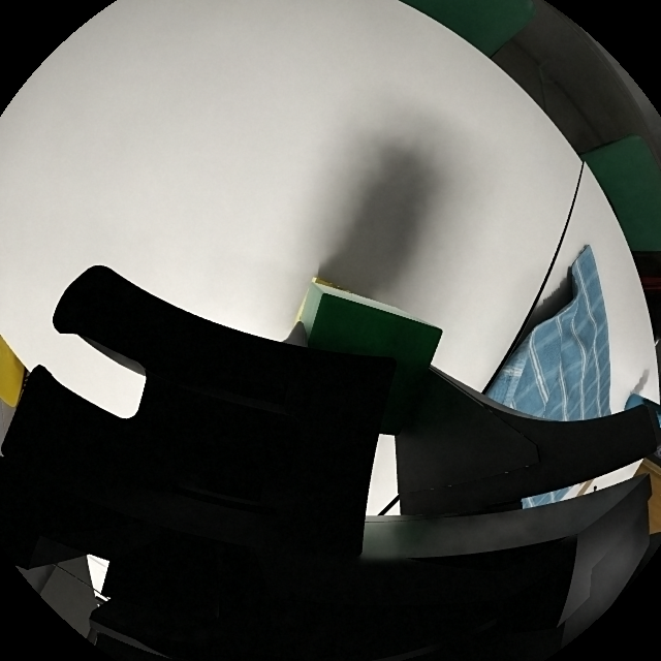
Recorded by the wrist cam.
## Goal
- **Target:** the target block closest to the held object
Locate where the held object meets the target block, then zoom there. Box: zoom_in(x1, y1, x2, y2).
zoom_in(260, 220, 450, 410)
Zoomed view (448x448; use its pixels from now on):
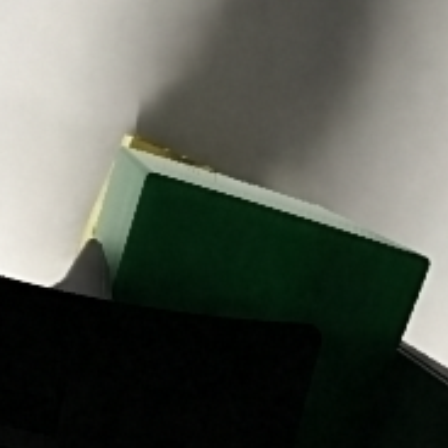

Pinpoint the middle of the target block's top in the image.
[174, 240]

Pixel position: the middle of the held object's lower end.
[192, 279]

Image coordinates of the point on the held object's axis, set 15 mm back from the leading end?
[206, 299]

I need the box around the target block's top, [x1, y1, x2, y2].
[69, 134, 278, 339]

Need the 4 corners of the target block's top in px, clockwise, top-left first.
[133, 134], [278, 198], [213, 339], [69, 282]

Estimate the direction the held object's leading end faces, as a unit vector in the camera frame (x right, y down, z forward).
[-0.15, -0.25, 0.96]

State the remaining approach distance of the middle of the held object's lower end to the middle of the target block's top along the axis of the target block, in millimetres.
Unclear from nearly end-on: probably 42 to 63 mm. A look from the side would settle it.

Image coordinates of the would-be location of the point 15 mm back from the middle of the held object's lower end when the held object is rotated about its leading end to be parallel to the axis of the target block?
[203, 296]

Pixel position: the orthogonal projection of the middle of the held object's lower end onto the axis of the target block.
[205, 279]

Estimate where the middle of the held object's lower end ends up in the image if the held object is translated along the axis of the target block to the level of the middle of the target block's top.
[165, 240]

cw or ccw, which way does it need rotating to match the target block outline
cw
